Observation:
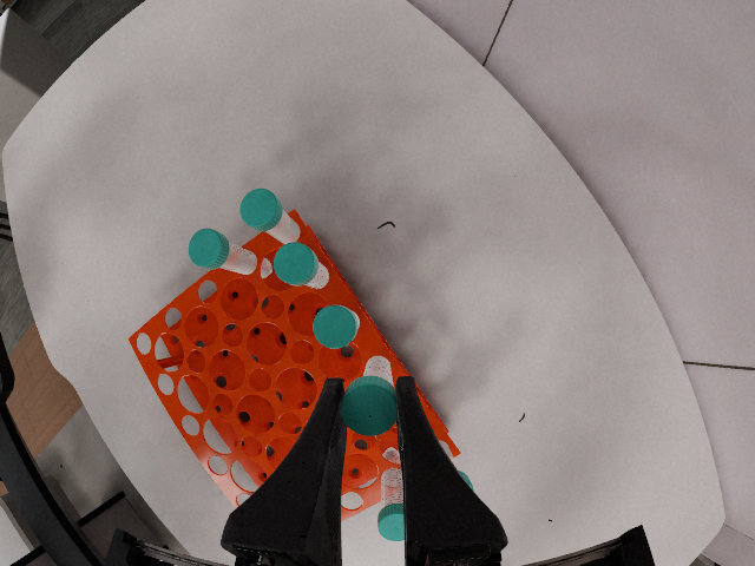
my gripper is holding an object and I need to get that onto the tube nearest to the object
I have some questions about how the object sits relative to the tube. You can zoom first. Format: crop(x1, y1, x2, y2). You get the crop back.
crop(300, 330, 420, 450)
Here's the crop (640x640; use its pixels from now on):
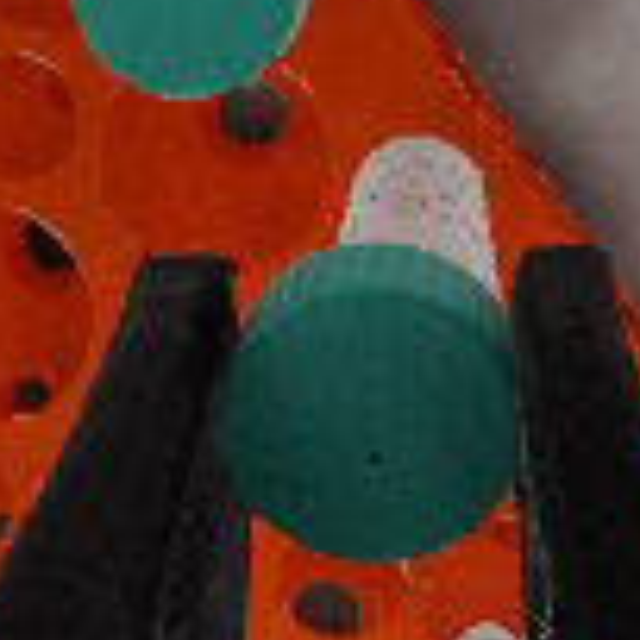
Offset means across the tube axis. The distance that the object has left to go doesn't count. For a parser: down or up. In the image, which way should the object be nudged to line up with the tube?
down
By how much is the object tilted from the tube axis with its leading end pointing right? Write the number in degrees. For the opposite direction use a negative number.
1.1
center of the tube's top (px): [411, 326]
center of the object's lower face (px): [378, 378]
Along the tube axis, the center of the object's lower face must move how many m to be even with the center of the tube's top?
Unclear from nearly end-on: probably 0.0280 to 0.0460 m. A side view would help.
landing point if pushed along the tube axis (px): [388, 283]
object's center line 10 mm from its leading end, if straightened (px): [374, 415]
